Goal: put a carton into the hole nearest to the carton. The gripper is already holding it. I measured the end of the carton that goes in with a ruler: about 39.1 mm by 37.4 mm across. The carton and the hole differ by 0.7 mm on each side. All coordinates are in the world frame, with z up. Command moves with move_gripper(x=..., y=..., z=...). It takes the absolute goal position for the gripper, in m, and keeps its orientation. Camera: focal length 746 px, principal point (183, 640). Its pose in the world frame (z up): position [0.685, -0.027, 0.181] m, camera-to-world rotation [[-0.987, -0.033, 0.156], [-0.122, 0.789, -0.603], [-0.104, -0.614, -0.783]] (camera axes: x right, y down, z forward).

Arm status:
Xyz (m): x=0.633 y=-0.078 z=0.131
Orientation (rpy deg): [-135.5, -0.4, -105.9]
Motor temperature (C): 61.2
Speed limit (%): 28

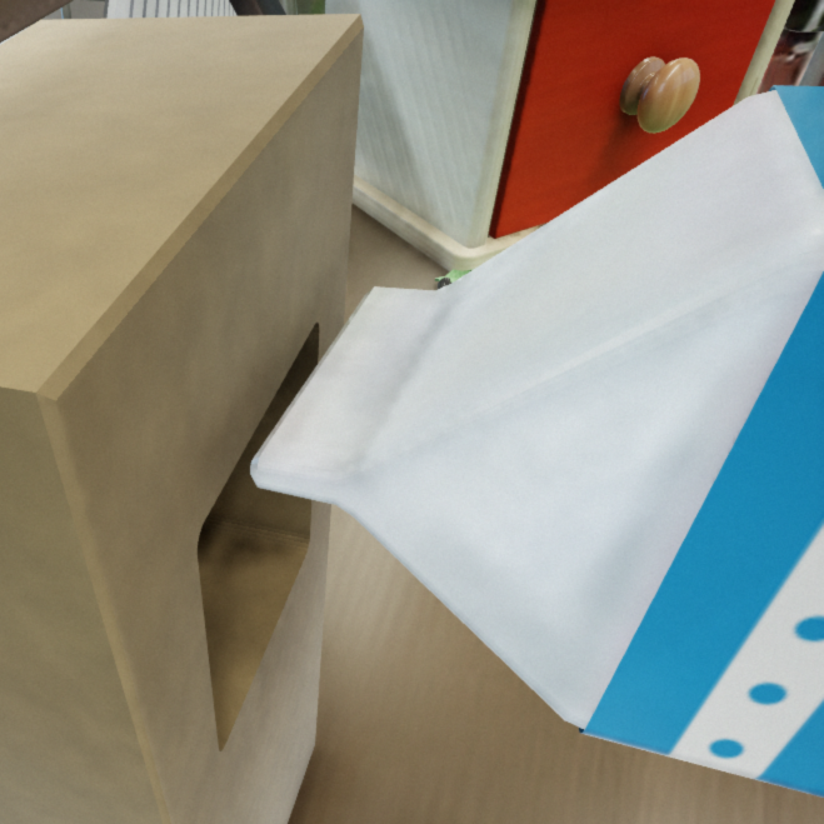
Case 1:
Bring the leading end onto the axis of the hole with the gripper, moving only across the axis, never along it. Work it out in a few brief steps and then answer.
Now at x=0.633 y=-0.078 z=0.131
Move by x=0.000 y=0.000 z=-0.025
x: 0.633 + 0.000 = 0.633
y: -0.078 + 0.000 = -0.078
z: 0.131 - 0.025 = 0.106
So: move_gripper(x=0.633, y=-0.078, z=0.106)

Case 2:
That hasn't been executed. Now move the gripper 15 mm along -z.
move_gripper(x=0.633, y=-0.078, z=0.116)
